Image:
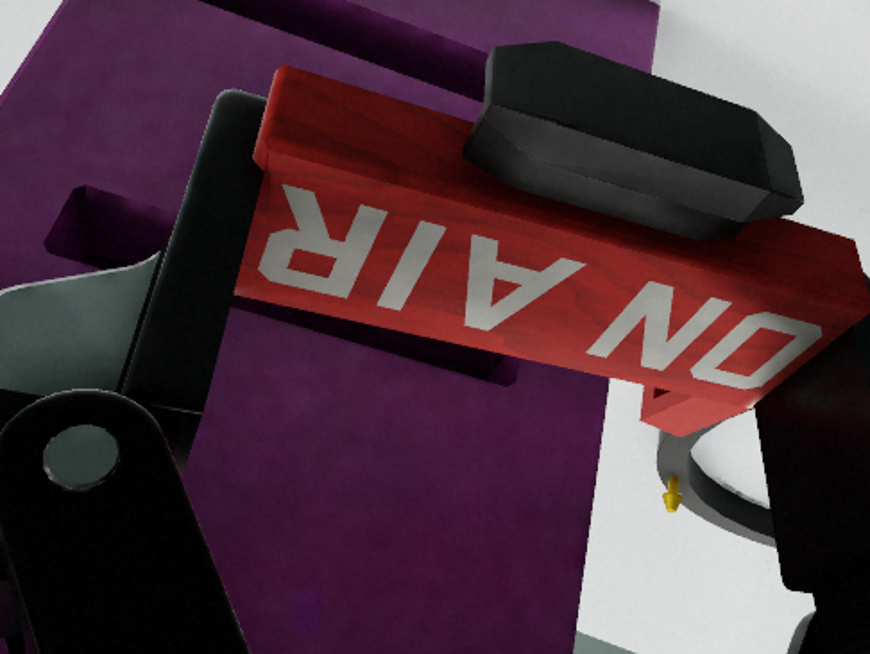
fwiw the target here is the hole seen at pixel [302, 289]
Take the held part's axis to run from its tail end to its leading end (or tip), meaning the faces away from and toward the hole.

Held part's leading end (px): (512, 322)
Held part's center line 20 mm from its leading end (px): (575, 235)
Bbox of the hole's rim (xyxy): [39, 182, 527, 389]
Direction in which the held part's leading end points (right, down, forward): [-0.42, 0.58, 0.70]
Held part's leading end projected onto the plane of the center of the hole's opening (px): (453, 402)
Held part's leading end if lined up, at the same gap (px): (330, 186)
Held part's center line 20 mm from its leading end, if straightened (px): (563, 251)

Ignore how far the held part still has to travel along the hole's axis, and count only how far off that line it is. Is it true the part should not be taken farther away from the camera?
No

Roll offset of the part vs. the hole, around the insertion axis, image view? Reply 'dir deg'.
ccw 7

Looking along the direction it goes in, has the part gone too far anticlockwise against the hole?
Yes

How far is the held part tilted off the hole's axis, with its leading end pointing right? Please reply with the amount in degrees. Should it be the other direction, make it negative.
-2

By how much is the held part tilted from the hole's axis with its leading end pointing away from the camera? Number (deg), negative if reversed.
-9

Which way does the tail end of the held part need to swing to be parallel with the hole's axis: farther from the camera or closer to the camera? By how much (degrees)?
9° closer
